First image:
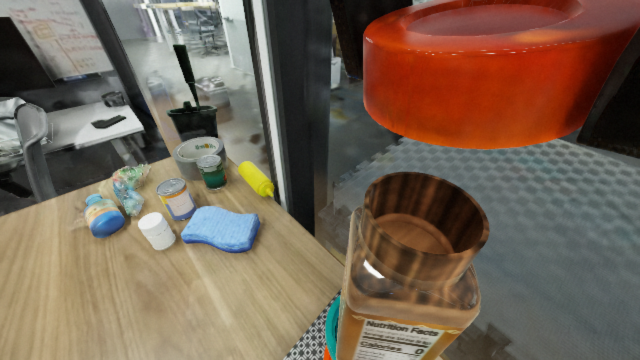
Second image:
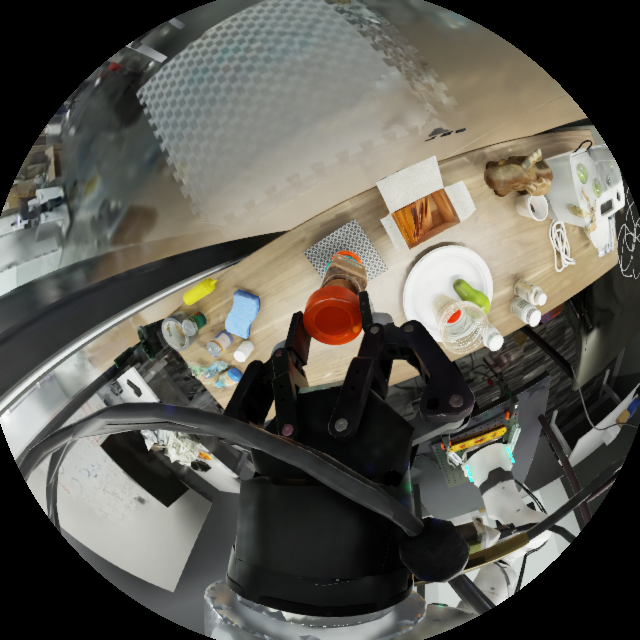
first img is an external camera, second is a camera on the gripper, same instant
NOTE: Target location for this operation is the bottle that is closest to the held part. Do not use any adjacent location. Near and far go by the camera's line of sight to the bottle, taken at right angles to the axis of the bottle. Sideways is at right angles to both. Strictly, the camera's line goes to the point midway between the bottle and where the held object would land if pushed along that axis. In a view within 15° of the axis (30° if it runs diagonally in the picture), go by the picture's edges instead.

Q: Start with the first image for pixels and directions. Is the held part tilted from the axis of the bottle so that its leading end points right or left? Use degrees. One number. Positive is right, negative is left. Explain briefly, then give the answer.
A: Leading end at (461, 91)
10 mm back along its center line: (472, 43)
If it were straight, that would be at (479, 42)
The difference has a component of 6.2 px left
At about 5.53 px/mm, that's 6.2 / 5.53 = 1.1 mm
Its rear end leans asin(1.1 / 10) = 6° that way, so its leading end points right
Final answer: 6
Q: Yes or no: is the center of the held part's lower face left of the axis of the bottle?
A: yes
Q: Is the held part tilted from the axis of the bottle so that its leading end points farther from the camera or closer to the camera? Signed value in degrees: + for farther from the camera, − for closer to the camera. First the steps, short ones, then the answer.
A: Leading end at (461, 91)
10 mm back along its center line: (472, 43)
If it were straight, that would be at (479, 42)
The difference has a component of 1.3 px closer to the camera
At about 0.9 px/mm, that's 1.3 / 0.9 = 1.4 mm
Its rear end leans asin(1.4 / 10) = 8° that way, so its leading end points farther from the camera
Final answer: 8
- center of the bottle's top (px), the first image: (423, 207)
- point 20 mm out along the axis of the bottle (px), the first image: (444, 154)
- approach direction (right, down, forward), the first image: [0.00, 0.77, 0.63]
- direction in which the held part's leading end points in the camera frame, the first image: [0.17, 0.72, 0.67]
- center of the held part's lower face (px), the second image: (334, 311)
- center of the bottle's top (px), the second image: (340, 297)
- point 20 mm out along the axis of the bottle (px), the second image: (338, 304)
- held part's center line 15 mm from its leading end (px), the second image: (333, 322)
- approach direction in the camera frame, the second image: [0.14, -0.41, 0.90]
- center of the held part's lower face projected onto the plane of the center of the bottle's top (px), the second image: (337, 296)
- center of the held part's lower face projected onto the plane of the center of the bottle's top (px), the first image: (420, 202)
